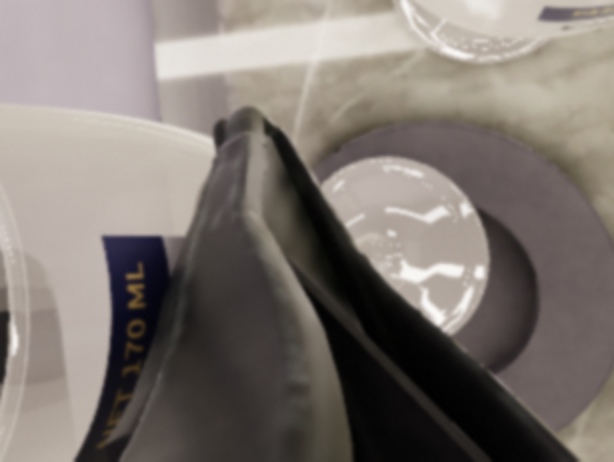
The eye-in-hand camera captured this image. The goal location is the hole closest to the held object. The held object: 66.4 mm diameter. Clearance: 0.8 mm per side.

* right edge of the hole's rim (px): [538, 315]
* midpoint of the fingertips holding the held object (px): [83, 184]
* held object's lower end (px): [388, 251]
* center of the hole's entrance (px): [435, 291]
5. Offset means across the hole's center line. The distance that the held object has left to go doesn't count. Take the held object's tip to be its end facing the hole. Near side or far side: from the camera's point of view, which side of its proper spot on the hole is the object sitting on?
Near side
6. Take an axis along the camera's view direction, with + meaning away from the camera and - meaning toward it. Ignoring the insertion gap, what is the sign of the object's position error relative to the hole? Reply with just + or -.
-
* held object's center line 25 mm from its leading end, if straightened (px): [383, 271]
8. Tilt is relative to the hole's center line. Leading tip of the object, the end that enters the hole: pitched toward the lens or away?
Away
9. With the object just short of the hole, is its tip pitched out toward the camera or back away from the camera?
Back away from the camera
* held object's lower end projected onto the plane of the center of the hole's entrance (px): [390, 245]
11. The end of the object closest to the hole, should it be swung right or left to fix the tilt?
It should be swung left.
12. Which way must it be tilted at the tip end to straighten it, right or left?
left
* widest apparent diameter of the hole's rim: 205 px
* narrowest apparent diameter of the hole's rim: 183 px
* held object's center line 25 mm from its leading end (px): [369, 253]
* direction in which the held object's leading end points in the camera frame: [0.49, 0.17, 0.86]
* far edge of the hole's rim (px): [421, 382]
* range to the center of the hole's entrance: 29.2 cm
